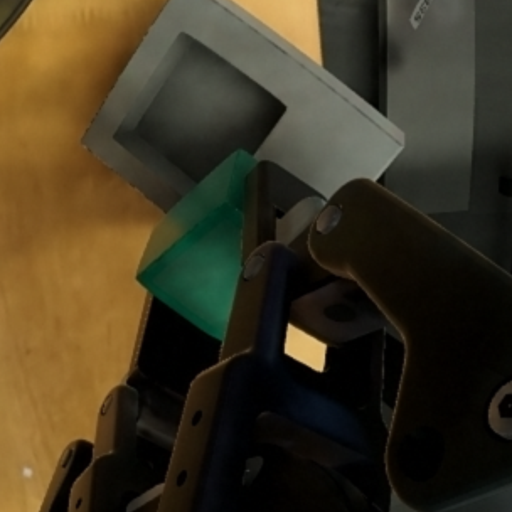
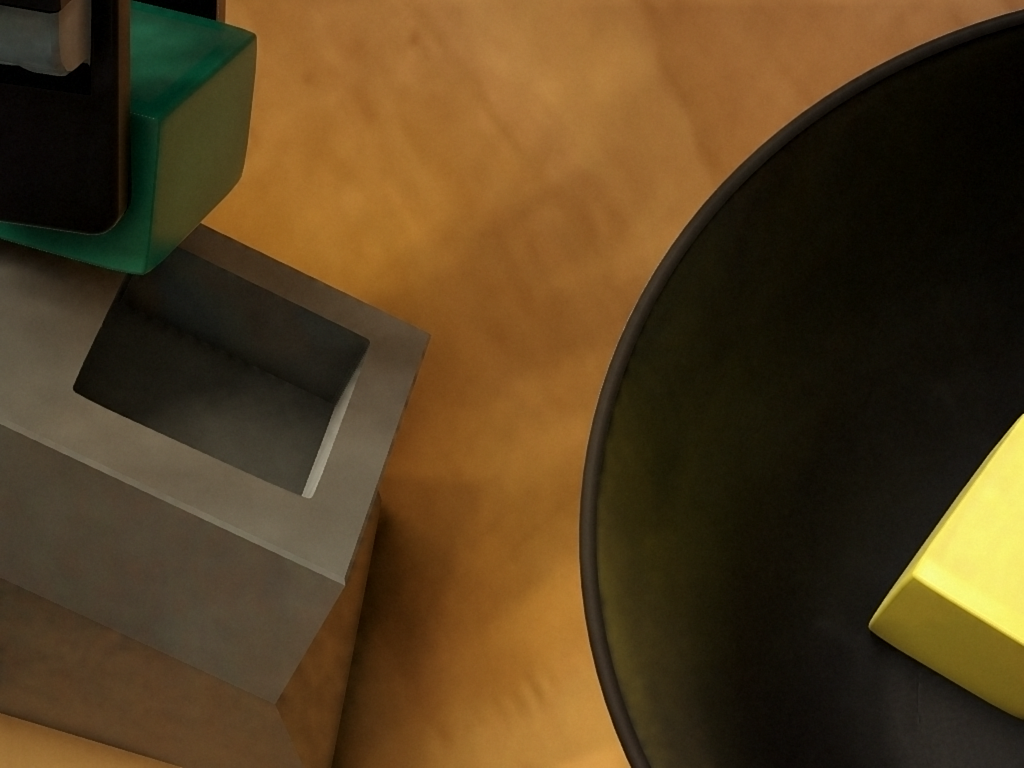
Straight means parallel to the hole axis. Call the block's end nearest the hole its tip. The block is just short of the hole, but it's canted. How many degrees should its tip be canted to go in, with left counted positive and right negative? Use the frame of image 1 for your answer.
-11°
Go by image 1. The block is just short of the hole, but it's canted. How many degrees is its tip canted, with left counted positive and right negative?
+11°
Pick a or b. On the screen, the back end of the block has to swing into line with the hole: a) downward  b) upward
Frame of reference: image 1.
b
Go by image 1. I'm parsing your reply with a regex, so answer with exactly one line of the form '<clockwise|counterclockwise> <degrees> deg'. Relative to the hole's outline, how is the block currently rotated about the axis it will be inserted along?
clockwise 11 deg
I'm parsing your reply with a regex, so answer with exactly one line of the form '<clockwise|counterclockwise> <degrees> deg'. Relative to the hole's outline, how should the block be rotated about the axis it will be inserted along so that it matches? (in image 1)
counterclockwise 11 deg
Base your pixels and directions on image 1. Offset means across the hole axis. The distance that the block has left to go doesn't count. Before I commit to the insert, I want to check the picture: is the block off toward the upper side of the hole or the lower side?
It's off toward the lower side in the picture.
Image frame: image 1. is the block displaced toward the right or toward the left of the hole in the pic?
toward the right
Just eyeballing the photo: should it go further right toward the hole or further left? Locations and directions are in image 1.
It should go further left.
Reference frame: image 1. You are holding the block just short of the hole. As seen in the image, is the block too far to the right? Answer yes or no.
Yes
